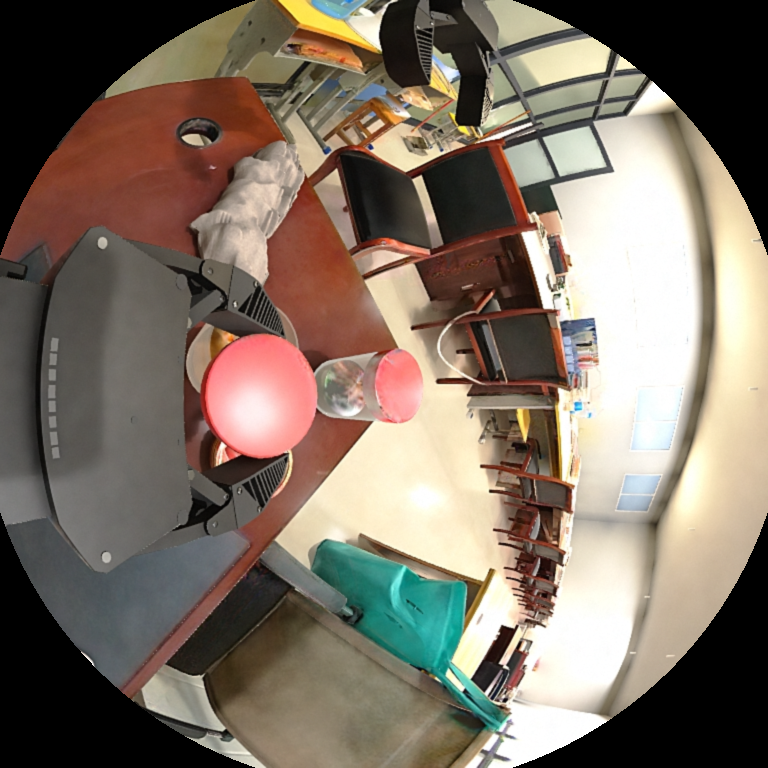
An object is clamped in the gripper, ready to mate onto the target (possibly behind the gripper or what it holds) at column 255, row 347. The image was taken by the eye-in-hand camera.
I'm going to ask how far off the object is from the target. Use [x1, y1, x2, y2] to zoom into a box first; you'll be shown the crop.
[20, 130, 390, 500]
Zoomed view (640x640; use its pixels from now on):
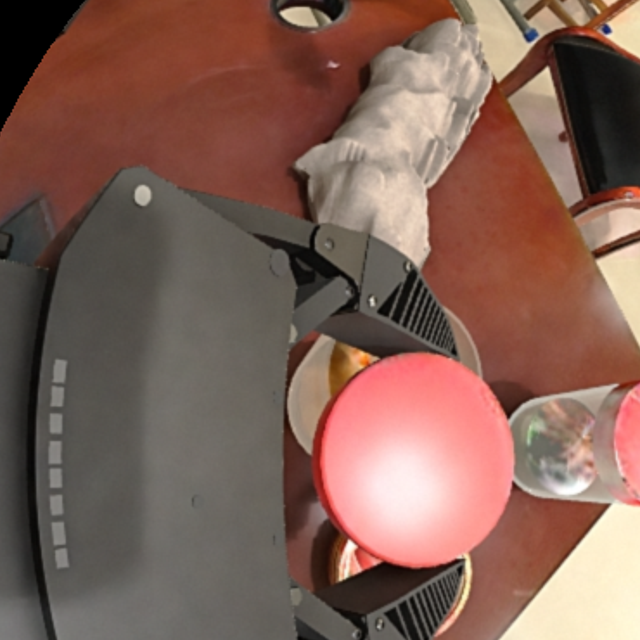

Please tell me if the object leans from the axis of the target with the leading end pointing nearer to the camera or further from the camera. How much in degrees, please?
0 deg

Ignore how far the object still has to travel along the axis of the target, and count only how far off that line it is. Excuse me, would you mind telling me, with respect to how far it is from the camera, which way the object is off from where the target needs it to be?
Too near the camera

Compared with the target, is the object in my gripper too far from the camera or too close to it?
It's too close to the camera.

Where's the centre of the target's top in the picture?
[407, 376]

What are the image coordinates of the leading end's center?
[409, 459]

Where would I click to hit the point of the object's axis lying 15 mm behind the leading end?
[424, 459]

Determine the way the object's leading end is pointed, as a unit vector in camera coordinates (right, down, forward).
[-0.72, 0.03, 0.69]

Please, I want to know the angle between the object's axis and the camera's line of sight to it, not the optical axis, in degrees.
20 deg

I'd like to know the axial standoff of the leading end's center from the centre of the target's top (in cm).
0.5 cm

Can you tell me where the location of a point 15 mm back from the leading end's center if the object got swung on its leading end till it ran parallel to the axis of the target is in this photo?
[424, 459]

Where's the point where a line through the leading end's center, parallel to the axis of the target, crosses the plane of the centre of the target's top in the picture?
[405, 459]
